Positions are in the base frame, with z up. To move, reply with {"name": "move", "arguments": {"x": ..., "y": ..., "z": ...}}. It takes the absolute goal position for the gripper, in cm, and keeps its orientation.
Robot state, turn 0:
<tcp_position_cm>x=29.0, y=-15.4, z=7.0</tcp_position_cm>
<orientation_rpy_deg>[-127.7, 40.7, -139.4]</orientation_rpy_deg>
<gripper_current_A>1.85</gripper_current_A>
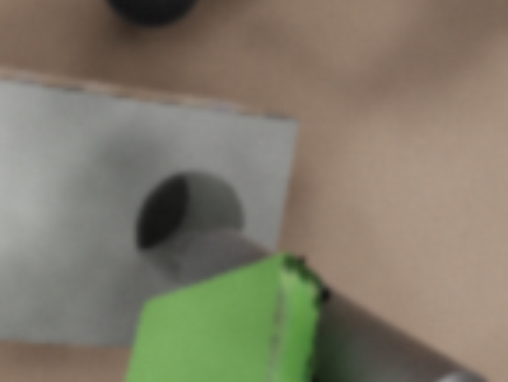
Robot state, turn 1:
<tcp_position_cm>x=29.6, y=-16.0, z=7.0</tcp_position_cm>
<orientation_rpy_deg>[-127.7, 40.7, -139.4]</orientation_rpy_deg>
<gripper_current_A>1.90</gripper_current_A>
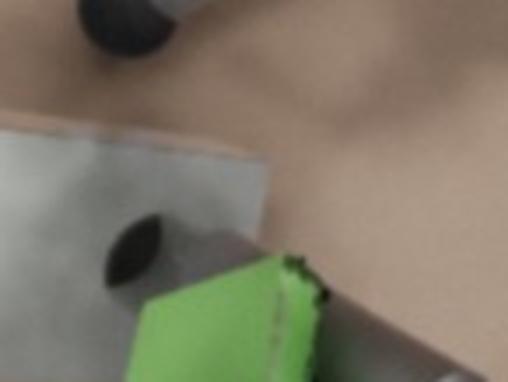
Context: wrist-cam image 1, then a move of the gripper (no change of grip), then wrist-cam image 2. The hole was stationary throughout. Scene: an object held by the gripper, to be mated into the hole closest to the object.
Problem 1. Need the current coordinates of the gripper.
x=29.6, y=-16.0, z=7.0
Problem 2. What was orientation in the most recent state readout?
[-127.7, 40.7, -139.4]
